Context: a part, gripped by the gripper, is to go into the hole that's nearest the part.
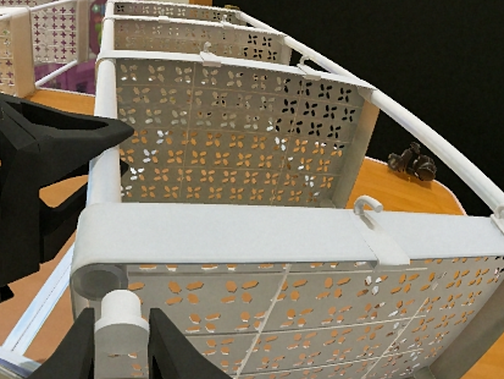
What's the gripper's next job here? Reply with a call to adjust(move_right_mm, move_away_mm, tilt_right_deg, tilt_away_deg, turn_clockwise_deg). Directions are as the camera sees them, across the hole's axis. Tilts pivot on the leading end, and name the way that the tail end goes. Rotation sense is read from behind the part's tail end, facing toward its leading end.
adjust(-7.0, -5.5, 0, -1, 0)
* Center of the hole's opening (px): [100, 284]
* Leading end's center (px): [120, 301]
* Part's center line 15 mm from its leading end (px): [121, 338]
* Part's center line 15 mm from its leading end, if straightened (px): [121, 337]
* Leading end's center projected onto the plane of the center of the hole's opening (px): [120, 295]
